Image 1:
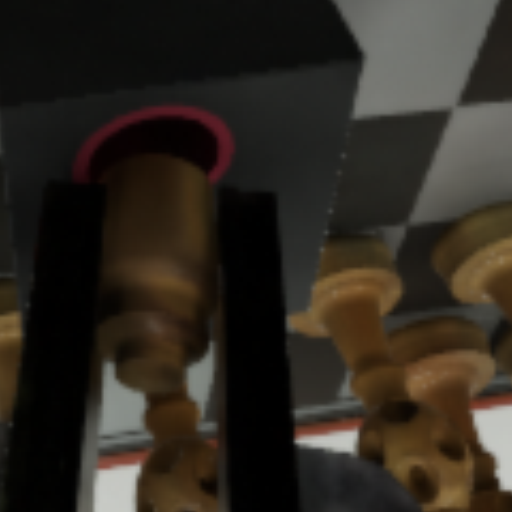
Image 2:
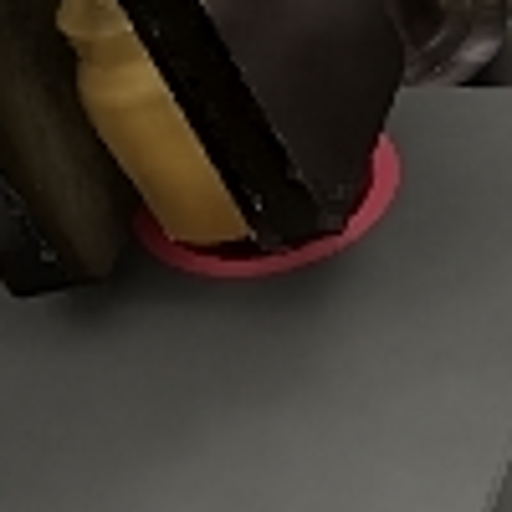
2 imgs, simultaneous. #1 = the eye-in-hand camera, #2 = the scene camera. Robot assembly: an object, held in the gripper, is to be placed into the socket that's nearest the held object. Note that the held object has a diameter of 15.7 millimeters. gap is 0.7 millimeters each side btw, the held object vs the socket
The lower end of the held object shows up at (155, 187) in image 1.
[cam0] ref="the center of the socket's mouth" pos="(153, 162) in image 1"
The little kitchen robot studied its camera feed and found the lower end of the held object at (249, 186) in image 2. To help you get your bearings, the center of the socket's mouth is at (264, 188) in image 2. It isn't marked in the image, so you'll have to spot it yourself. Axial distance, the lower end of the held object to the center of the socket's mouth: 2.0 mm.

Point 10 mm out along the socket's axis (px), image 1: (172, 231)
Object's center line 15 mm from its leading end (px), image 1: (152, 301)
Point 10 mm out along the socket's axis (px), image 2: (238, 84)
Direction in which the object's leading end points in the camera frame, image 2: [0.37, 0.74, 0.55]
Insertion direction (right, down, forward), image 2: [0.13, 0.77, 0.63]
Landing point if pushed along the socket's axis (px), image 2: (254, 206)
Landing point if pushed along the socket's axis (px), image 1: (152, 173)
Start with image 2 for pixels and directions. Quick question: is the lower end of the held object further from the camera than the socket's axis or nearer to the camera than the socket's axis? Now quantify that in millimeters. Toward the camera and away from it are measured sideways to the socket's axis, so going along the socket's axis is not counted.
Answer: 2.0 mm nearer
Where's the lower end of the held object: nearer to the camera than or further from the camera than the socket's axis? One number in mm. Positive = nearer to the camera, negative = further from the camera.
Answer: 2.0
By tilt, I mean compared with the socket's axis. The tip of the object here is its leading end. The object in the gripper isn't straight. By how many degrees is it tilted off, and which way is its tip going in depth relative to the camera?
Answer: 6°, tip toward the camera
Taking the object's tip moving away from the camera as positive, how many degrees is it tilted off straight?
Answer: -6°
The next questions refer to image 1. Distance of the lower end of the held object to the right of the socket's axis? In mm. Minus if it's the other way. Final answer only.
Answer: -0.6
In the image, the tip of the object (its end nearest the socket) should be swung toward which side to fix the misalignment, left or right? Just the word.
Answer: left
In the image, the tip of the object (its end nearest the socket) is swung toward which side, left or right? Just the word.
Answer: right
